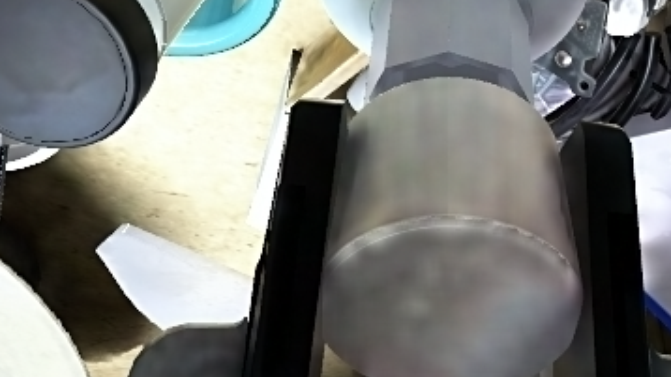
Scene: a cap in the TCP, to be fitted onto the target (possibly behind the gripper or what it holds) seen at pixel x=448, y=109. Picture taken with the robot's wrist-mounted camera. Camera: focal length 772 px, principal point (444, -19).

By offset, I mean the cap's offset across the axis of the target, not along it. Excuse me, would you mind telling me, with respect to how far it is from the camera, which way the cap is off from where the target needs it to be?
Too near the camera
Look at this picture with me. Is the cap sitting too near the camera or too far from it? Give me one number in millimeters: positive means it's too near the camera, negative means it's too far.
+1.6 mm
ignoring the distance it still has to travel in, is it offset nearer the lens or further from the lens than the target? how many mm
nearer the lens, 1.6 mm
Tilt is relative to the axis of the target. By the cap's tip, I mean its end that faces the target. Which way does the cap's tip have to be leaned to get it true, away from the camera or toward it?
Toward
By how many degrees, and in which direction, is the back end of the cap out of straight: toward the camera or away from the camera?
12°, toward the camera
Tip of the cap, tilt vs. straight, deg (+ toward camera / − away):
-12°
